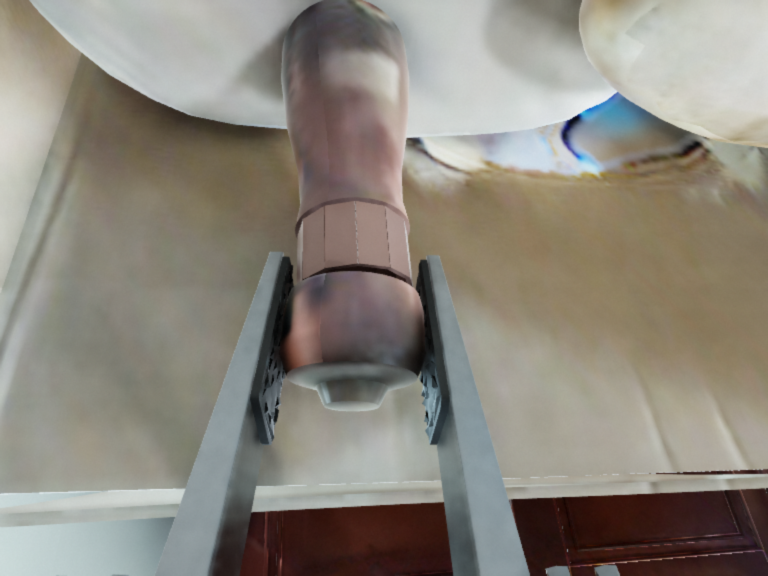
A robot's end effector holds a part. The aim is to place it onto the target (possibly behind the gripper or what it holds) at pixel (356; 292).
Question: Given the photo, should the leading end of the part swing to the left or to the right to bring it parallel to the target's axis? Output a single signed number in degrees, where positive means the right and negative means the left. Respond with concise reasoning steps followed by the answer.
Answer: Leading end at (355, 301)
30 mm back along its center line: (351, 404)
If it were straight, that would be at (359, 404)
The difference has a component of 8.0 px to the left
At about 3.78 px/mm, that's 8.0 / 3.78 = 2.1 mm
Its tail end leans asin(2.1 / 30) = 4° that way, so its leading end points to the right
So: -4

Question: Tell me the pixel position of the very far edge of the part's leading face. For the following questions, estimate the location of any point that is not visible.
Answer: (356, 324)

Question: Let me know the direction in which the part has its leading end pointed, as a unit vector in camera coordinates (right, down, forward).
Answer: [0.00, -0.90, 0.43]

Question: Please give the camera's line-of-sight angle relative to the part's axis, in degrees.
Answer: 66

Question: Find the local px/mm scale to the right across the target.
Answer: 3.4

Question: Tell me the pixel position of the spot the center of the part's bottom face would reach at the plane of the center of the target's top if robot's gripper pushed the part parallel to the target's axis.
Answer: (354, 292)
